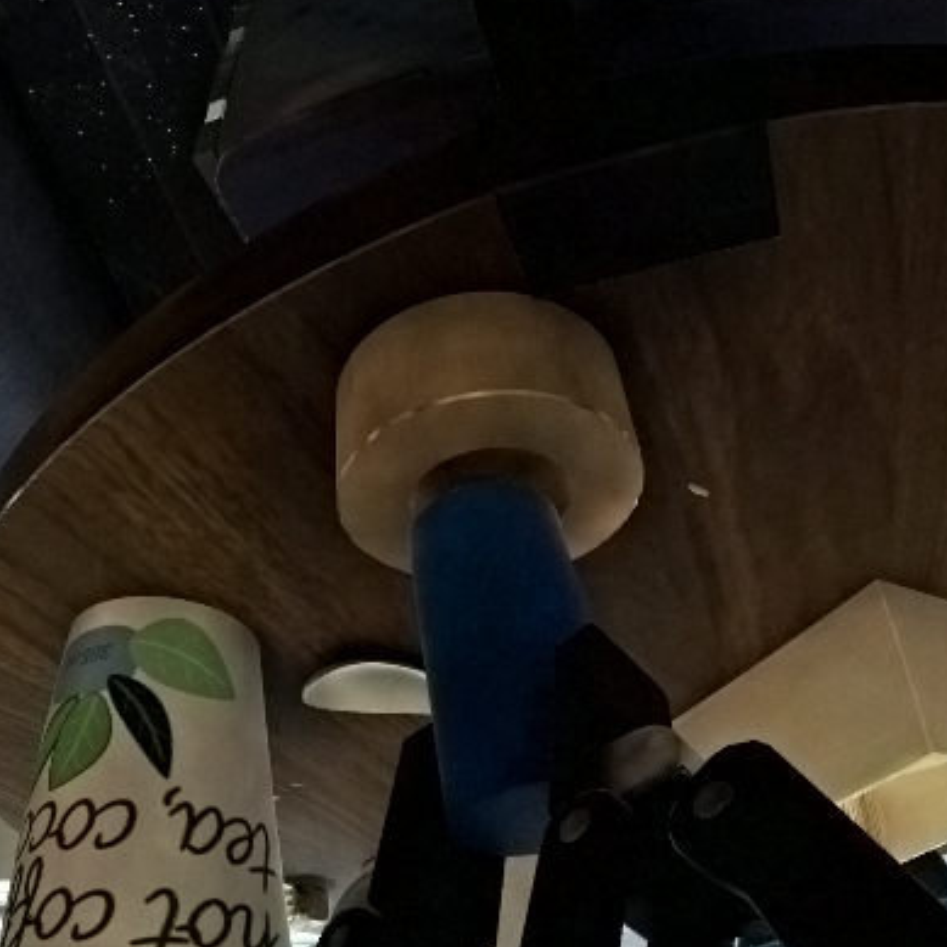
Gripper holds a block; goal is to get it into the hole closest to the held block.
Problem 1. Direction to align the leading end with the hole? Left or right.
Right

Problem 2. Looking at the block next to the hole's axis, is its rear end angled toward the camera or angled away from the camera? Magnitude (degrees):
Toward, 6°

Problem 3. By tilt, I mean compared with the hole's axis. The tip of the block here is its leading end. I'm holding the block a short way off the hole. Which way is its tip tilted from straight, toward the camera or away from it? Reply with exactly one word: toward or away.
away

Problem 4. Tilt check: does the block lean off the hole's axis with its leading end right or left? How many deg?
Left, 4°

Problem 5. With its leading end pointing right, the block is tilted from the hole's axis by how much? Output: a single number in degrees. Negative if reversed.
-4

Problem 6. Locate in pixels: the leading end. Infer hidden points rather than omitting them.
[484, 535]

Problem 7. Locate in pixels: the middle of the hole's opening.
[491, 500]

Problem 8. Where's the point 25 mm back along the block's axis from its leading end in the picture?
[506, 641]

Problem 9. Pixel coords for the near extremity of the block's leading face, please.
[476, 482]

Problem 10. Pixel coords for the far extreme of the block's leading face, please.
[490, 582]

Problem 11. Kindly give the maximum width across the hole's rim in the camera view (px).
162 px

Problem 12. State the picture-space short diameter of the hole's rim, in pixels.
98 px

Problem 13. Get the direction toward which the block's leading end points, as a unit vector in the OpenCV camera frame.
[-0.12, -0.75, 0.65]

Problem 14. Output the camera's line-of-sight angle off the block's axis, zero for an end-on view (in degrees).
49°

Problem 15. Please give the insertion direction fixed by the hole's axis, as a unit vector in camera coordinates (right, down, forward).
[-0.06, -0.82, 0.56]

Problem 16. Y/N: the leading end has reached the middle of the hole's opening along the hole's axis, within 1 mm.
No

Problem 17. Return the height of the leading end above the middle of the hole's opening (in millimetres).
8.1 mm

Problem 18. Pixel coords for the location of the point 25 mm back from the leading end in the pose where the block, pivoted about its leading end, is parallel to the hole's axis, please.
[497, 650]

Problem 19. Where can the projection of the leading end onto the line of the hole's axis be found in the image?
[495, 534]

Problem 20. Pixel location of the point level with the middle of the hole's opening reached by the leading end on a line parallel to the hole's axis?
[480, 501]
